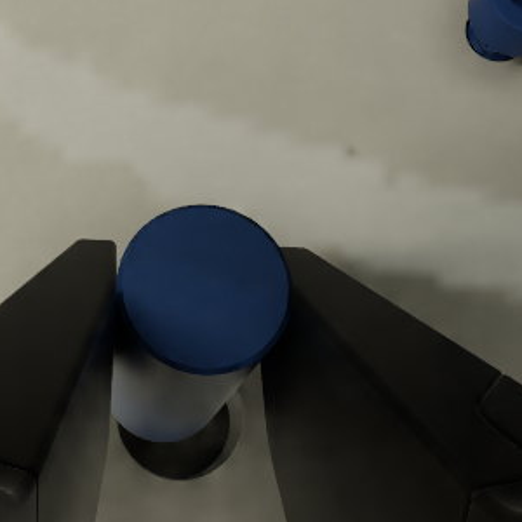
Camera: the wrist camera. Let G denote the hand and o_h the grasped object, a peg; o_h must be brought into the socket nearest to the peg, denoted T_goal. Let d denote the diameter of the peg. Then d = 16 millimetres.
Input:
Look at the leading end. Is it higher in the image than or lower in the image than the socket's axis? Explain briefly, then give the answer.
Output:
Leading end at (162, 382), socket at (179, 415)
Gap along the axis ≈ 1.3 mm
Pushed straight in, it lands at (161, 383)
Its miss has a component of 31.7 px up in the image
Scale that way ≈ 7.46 px/mm
Offset = 31.7 / 7.46 = 4.2 mm
Answer: Higher
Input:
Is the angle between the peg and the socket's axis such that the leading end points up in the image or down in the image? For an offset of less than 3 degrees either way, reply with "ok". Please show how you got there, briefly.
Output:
Leading end at (162, 382)
30 mm back along its center line: (184, 333)
If it were straight, that would be at (179, 357)
The difference has a component of 24.1 px up in the image
At about 9.31 px/mm, that's 24.1 / 9.31 = 2.6 mm
Its back end leans asin(2.6 / 30) = 5° that way, so its leading end points down in the image
Answer: Down
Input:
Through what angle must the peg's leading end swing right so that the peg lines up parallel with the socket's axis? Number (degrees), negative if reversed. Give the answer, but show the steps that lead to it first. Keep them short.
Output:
Leading end at (162, 382)
30 mm back along its center line: (184, 333)
If it were straight, that would be at (179, 357)
The difference has a component of 5.8 px right
At about 9.33 px/mm, that's 5.8 / 9.33 = 0.6 mm
Its back end leans asin(0.6 / 30) = 1° that way, so its leading end points left
Answer: 1
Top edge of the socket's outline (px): (178, 352)
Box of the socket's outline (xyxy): [117, 353, 242, 479]
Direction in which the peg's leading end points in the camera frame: [-0.02, 0.31, 0.95]
